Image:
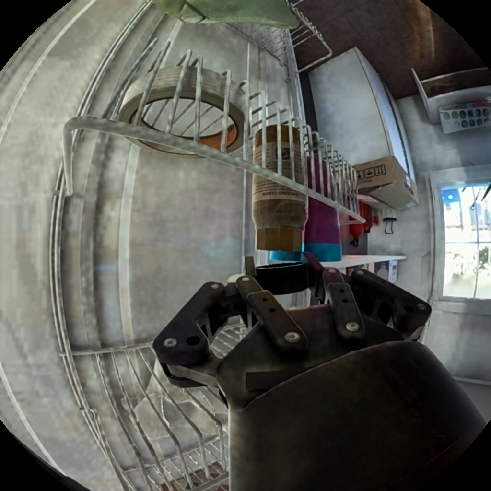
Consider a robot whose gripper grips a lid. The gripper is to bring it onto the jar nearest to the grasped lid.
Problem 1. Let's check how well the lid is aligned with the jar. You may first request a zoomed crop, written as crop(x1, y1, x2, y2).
crop(230, 210, 340, 320)
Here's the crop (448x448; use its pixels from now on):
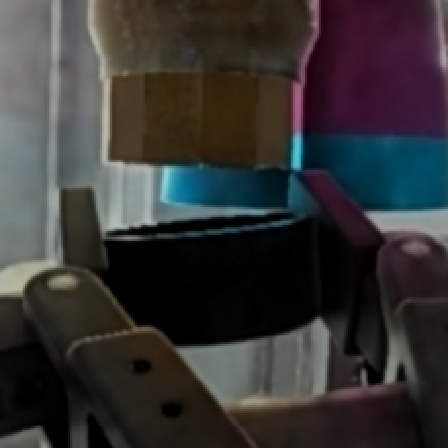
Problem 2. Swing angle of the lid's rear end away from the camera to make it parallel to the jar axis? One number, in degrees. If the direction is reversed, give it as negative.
0
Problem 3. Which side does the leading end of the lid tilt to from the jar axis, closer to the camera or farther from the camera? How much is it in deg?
0°
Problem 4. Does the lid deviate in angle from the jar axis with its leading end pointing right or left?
Left
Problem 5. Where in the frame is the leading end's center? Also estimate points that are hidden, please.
(202, 224)
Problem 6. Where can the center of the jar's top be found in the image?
(201, 167)
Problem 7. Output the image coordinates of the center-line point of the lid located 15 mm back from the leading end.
(208, 301)
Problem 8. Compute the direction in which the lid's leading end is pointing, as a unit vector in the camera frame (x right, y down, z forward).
[-0.09, -0.99, 0.04]
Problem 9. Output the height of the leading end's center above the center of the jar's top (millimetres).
11 mm
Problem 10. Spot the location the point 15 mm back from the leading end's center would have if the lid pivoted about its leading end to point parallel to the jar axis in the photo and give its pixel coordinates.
(198, 301)
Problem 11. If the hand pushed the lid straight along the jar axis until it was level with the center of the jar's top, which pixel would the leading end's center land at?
(204, 167)
